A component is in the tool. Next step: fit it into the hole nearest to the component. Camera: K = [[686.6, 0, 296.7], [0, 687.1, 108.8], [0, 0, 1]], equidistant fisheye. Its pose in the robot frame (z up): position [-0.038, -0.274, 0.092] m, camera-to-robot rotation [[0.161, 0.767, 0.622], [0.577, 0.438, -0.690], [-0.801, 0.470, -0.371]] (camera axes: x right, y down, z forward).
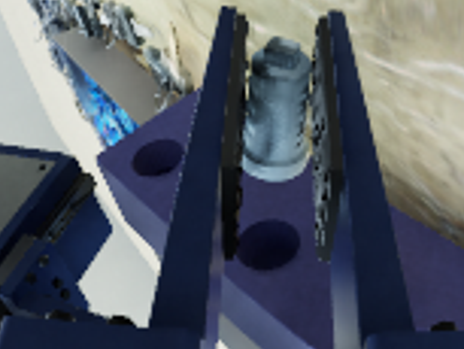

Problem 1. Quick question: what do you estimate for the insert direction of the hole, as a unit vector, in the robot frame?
[1.00, 0.00, 0.00]
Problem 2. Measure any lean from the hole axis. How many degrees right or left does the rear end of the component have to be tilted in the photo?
14° left.
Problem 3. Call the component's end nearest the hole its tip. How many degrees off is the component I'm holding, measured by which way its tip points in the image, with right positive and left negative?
-14°
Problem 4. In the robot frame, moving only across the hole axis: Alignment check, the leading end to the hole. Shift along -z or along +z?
+z
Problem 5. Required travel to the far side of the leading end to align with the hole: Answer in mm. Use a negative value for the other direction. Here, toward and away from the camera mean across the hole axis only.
1.7
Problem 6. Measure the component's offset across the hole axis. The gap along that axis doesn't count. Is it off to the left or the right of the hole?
right
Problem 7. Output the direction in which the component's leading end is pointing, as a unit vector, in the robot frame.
[0.97, -0.14, 0.21]
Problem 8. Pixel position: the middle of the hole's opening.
(267, 244)
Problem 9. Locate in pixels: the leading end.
(272, 157)
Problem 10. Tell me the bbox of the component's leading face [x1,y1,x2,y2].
[237, 134, 307, 182]
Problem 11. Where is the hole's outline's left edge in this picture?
(235, 253)
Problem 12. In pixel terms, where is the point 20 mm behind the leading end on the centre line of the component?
(278, 93)
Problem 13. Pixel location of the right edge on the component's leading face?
(306, 154)
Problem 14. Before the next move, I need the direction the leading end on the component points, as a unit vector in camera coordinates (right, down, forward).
[-0.09, 0.78, 0.62]
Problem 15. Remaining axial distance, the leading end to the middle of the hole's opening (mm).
33.1 mm
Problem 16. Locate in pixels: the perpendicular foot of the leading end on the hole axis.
(242, 160)
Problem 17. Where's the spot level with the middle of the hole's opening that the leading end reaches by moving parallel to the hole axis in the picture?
(294, 241)
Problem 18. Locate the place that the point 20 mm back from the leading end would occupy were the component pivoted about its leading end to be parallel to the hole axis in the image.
(256, 94)
